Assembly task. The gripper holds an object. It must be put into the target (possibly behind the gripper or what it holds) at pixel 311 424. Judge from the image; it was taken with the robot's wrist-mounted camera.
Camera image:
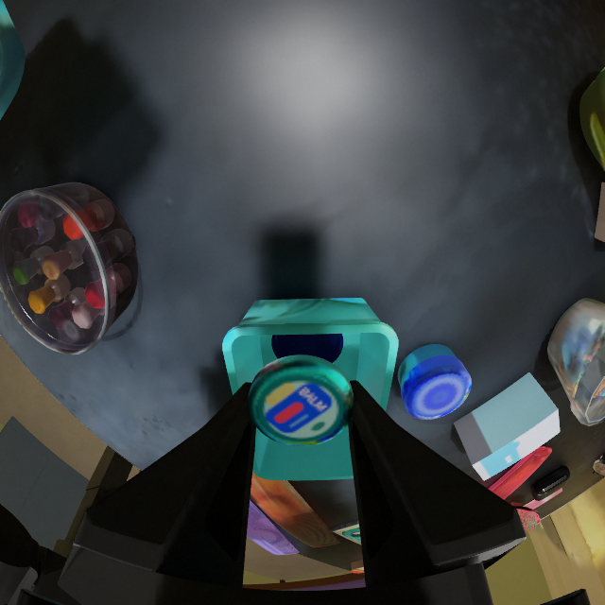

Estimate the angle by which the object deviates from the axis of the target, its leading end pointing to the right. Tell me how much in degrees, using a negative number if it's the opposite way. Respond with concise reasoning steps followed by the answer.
Leading end at [300, 400]
10 mm back along its center line: [300, 418]
If it were straight, that would be at [300, 421]
The difference has a component of 0.2 px to the right
At about 3.09 px/mm, that's 0.2 / 3.09 = 0.1 mm
Its back end leans asin(0.1 / 10) = 1° that way, so its leading end points to the left
So: -1
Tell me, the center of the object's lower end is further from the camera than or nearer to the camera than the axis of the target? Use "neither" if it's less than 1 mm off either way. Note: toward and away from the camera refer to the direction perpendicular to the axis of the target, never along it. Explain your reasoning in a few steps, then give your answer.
Leading end at [300, 400], target at [311, 424]
Gap along the axis ≈ 17.4 mm
Pushed straight in, it lands at [301, 368]
Its miss has a component of 55.2 px nearer to the camera
Scale that way ≈ 1.62 px/mm
Offset = 55.2 / 1.62 = 34.1 mm
So: nearer
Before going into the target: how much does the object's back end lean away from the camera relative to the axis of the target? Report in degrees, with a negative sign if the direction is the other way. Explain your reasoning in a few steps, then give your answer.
If it were straight, the object would be seen about 45° from end-on
It's seen about 37° from end-on
Its back end leans 45 - 37 = 8° nearer to the camera, so its leading end points further from the camera
So: -8
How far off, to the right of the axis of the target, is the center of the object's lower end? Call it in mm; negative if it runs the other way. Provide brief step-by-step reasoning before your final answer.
Leading end at [300, 400], target at [311, 424]
Gap along the axis ≈ 17.4 mm
Pushed straight in, it lands at [301, 368]
Its miss has a component of 9.8 px to the left
Scale that way ≈ 2.34 px/mm
Offset = 9.8 / 2.34 = 4.2 mm
So: -4.2
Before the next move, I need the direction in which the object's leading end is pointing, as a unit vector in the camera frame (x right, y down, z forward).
[0.00, -0.32, 0.95]
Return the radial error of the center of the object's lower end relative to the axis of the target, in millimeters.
34.3
